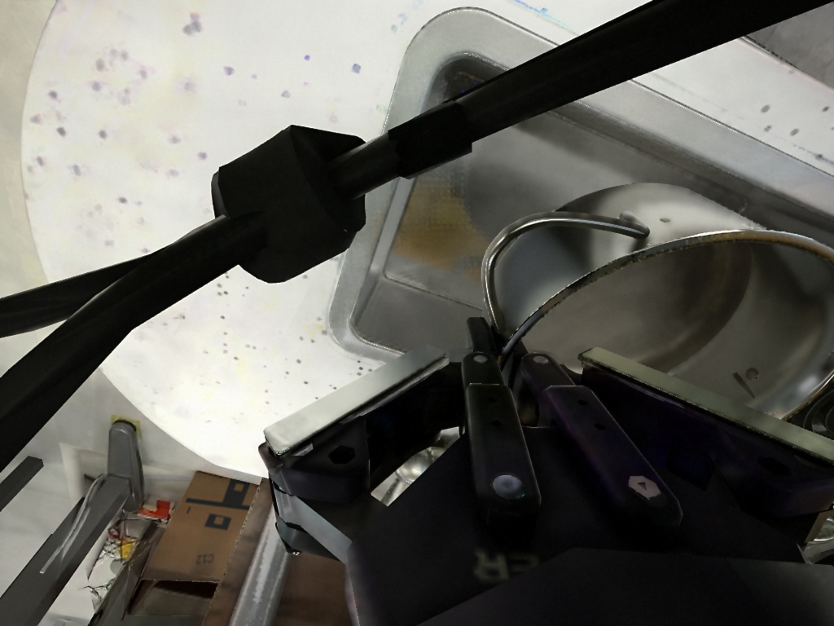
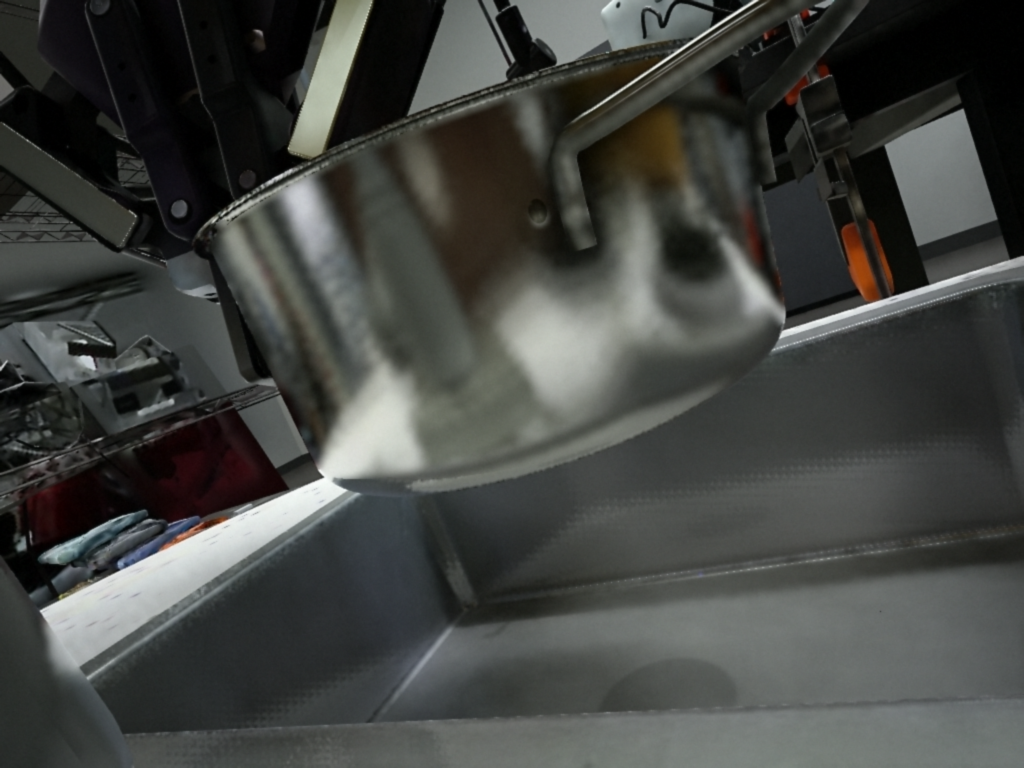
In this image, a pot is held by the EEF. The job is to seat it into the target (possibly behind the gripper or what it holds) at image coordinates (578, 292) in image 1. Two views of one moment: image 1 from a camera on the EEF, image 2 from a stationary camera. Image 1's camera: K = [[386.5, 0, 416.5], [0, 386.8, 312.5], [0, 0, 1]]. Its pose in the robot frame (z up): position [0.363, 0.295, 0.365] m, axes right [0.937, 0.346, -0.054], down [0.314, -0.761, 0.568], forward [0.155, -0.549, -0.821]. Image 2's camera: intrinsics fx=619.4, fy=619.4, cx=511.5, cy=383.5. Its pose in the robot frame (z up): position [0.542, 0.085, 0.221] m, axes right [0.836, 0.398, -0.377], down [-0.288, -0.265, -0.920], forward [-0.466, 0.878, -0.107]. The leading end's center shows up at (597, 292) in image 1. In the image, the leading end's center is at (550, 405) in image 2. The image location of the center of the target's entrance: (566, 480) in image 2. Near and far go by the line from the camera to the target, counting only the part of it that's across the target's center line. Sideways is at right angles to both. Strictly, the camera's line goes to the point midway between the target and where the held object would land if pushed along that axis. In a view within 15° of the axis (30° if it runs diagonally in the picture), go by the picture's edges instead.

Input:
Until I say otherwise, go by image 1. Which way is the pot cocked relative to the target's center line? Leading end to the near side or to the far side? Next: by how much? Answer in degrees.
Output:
near side, 5°
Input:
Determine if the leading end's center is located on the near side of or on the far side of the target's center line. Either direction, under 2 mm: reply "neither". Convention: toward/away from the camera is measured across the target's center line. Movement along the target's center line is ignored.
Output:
near side
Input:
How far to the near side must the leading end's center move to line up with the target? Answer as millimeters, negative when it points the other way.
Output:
-7
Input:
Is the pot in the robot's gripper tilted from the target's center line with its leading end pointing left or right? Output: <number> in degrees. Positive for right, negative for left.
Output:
-1
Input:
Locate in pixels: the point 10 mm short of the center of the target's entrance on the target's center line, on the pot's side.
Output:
(583, 302)
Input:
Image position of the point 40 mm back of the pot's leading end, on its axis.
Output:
(633, 348)
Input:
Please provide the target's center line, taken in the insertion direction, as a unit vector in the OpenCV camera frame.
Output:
[0.05, -0.57, 0.82]
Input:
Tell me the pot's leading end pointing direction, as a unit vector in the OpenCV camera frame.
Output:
[-0.01, -0.62, 0.78]
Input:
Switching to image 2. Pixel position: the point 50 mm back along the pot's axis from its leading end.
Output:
(486, 215)
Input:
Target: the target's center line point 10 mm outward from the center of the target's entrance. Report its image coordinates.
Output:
(551, 443)
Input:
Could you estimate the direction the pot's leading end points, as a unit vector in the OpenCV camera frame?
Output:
[0.32, 0.93, 0.18]
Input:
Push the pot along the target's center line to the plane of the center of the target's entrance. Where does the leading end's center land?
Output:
(574, 465)
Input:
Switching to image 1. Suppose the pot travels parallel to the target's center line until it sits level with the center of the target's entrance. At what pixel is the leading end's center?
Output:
(587, 276)
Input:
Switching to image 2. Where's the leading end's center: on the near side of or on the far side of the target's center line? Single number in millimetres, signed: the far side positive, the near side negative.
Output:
10
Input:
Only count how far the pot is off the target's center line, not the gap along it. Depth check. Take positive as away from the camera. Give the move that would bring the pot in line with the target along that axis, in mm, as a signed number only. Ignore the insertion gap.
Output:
-10
